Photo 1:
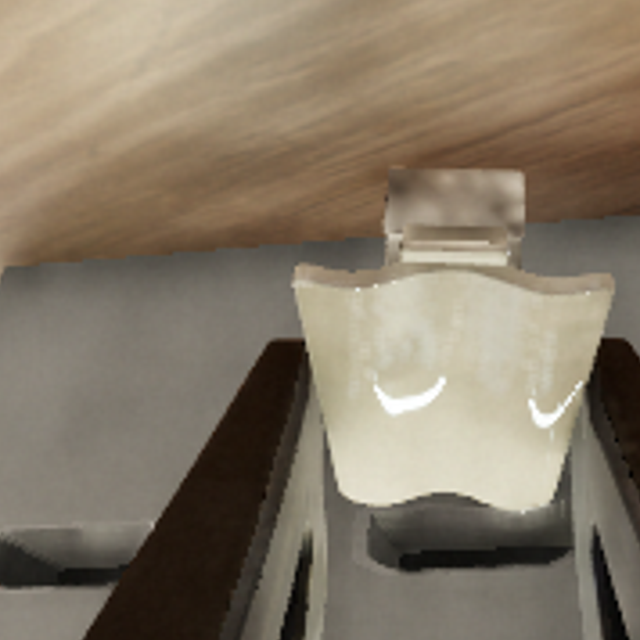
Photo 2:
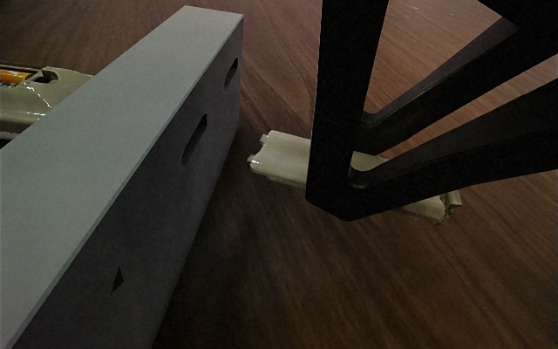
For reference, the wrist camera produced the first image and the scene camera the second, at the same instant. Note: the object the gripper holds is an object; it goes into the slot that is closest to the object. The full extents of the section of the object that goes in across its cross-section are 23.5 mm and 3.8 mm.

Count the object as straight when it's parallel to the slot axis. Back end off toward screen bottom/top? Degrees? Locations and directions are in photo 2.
Toward screen bottom, 5.5°

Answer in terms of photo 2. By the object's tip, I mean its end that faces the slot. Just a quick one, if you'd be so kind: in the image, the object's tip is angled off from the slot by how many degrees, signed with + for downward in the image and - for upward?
-5.5°

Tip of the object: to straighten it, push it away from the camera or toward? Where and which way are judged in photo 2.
Toward
